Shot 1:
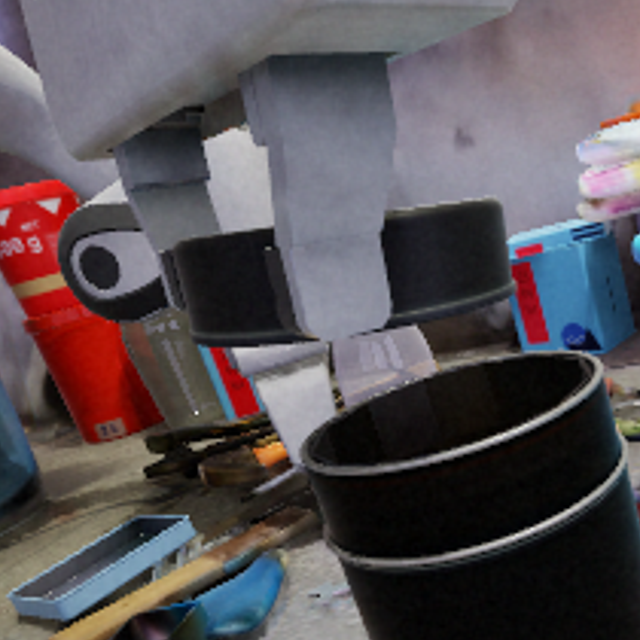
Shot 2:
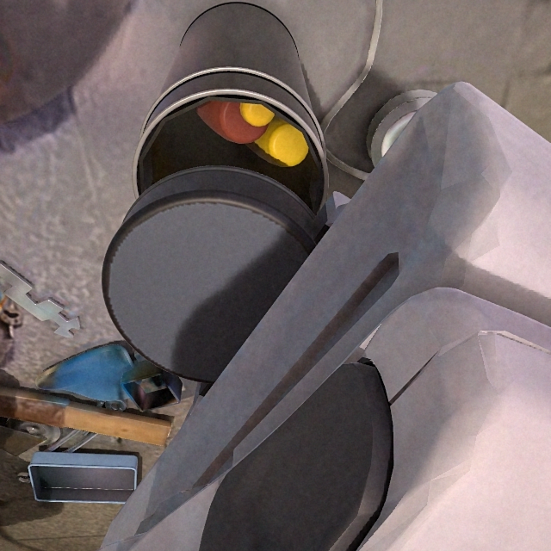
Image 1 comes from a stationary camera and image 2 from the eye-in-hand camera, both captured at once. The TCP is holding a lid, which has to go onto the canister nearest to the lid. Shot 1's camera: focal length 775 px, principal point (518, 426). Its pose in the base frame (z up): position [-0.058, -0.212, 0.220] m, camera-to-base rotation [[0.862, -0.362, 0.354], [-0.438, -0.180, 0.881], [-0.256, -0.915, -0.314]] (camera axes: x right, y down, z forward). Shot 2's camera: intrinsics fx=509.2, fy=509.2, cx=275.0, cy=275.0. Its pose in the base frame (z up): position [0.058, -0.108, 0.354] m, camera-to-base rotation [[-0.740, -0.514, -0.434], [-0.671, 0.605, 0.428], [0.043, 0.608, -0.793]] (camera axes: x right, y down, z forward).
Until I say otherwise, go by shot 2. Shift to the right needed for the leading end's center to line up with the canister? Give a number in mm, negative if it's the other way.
1.0

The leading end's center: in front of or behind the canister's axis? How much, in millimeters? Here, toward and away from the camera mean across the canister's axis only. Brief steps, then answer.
Shot 2: leading end at (224, 267), canister at (231, 188)
Shot 1: leading end at (359, 311), canister at (450, 401)
Let g be the gap along the axis, d the offset away from shot 2's camera, and s the offset to the right in shot 2
s ≈ -1.0 mm
In shot 2 it looks 30.5 mm out along the axis: 0.47 g + 0.88 d = 30.5
In shot 1 it looks 29.0 mm out along the axis: 0.97 g + 0.15 d - 0.21 s = 29.0
Solving: g = 26.5 mm, d = 20.5 mm
=> behind, 20.5 mm

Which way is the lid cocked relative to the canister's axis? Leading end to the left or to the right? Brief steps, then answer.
Leading end at (224, 267)
20 mm back along its center line: (217, 296)
If it were straight, that would be at (221, 300)
The difference has a component of 5.1 px to the left
At about 2.82 px/mm, that's 5.1 / 2.82 = 1.8 mm
Its rear end leans asin(1.8 / 20) = 5° that way, so its leading end points to the right
=> right

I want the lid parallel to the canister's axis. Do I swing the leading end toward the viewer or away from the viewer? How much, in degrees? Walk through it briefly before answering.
Leading end at (224, 267)
20 mm back along its center line: (217, 296)
If it were straight, that would be at (221, 300)
The difference has a component of 4.3 px toward the viewer
At about 2.14 px/mm, that's 4.3 / 2.14 = 2.0 mm
Its rear end leans asin(2.0 / 20) = 6° that way, so its leading end points away from the viewer
=> toward, 6°
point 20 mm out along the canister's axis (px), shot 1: (427, 326)
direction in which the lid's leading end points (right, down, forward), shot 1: [0.13, 0.95, 0.29]
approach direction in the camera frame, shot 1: [0.26, 0.91, 0.31]
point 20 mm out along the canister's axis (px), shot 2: (229, 213)
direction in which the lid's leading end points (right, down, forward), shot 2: [0.04, -0.52, 0.85]
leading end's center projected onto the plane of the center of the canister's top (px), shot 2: (226, 230)
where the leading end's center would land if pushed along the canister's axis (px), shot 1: (390, 406)

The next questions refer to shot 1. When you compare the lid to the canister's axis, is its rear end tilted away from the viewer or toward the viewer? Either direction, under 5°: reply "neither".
neither

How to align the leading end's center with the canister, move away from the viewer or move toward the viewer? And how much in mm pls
toward, 13.6 mm

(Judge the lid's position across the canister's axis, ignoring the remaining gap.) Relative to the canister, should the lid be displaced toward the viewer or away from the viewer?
Toward the viewer
